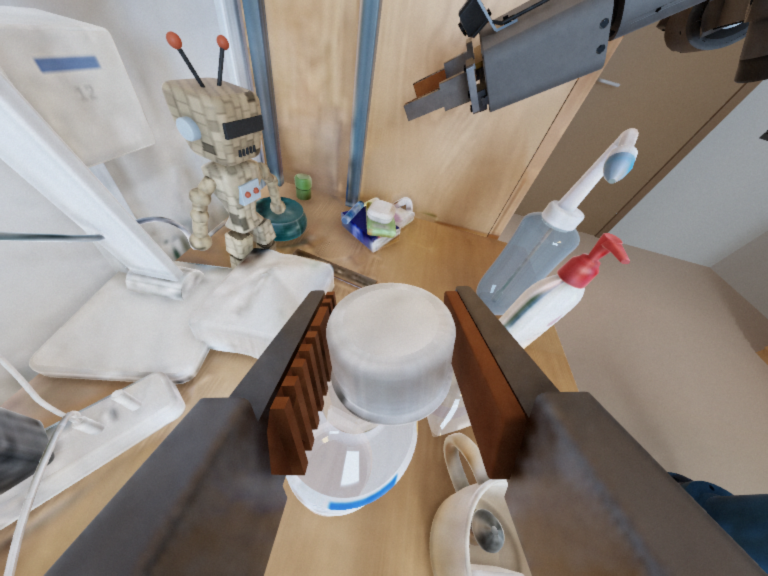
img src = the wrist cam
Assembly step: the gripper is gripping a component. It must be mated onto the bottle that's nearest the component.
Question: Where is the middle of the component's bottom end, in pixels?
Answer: [390, 365]

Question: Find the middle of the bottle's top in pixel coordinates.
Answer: [360, 381]

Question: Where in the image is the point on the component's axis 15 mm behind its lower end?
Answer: [390, 323]

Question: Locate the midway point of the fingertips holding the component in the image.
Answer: [390, 313]

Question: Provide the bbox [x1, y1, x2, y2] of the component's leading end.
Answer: [331, 322, 451, 427]

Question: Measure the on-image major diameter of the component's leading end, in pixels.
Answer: 120 px

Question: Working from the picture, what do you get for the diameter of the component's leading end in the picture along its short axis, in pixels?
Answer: 104 px

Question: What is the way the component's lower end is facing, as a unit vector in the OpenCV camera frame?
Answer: [0.02, 0.80, 0.61]

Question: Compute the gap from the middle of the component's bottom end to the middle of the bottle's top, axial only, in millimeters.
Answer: 18 mm

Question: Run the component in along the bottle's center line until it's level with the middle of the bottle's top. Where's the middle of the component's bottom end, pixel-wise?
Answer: [378, 390]

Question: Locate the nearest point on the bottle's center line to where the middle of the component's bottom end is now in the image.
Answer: [368, 354]

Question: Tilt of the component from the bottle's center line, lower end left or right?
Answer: right

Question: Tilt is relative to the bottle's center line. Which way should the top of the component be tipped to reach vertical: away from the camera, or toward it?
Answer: toward

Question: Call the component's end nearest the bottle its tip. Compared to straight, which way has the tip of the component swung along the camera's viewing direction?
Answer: Toward the camera

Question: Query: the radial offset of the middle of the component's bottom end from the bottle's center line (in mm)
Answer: 6 mm

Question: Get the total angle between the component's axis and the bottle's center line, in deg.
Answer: 16°
